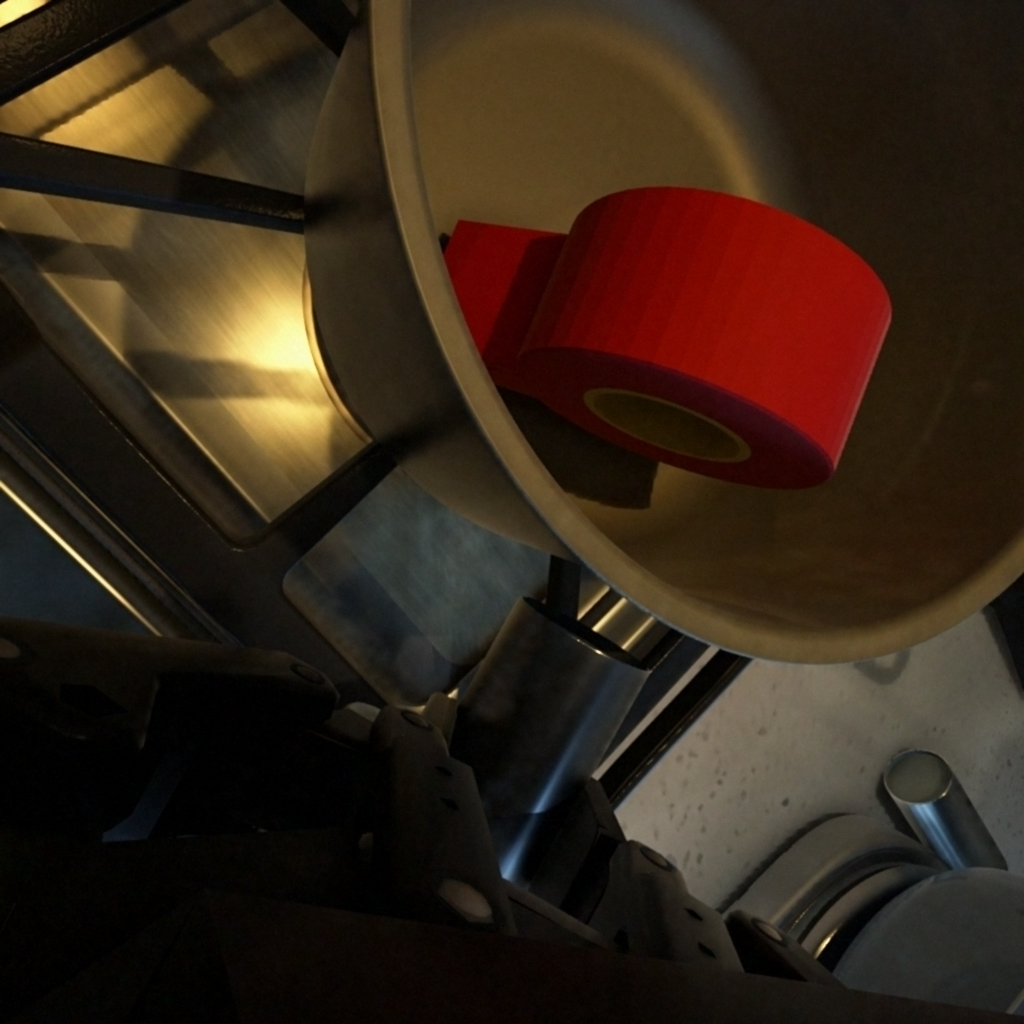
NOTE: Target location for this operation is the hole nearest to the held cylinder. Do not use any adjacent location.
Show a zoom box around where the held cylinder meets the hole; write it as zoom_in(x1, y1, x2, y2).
zoom_in(300, 190, 930, 820)
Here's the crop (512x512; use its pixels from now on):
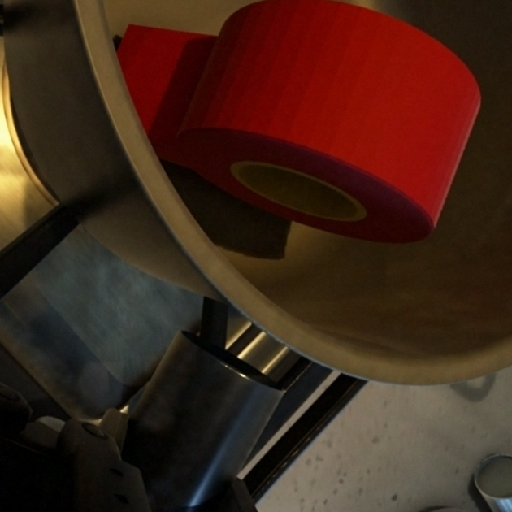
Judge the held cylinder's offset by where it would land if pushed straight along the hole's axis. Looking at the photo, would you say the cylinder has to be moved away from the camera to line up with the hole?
Yes
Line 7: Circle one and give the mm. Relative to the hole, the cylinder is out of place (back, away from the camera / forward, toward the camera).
Forward, toward the camera, 8 mm
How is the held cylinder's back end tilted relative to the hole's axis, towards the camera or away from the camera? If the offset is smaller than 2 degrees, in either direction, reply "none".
Away
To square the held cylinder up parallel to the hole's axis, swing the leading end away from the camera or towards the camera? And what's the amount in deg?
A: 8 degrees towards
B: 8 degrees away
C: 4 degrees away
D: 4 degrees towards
C
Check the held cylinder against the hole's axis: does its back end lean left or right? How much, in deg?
8 degrees left
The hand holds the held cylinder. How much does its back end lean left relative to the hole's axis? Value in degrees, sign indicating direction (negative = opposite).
8
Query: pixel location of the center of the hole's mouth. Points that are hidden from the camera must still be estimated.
(296, 192)
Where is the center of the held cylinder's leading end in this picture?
(231, 359)
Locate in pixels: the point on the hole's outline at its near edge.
(302, 175)
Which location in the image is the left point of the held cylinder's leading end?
(179, 329)
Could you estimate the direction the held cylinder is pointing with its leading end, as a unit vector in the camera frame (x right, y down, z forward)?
[0.49, -0.87, -0.01]
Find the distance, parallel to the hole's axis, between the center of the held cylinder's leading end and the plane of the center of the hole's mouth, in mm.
49 mm
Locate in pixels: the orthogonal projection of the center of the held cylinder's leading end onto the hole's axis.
(231, 358)
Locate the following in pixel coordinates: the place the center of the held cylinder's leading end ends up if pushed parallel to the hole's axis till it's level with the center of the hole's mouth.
(299, 185)
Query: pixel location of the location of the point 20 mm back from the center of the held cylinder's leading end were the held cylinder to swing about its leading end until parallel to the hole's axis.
(202, 432)
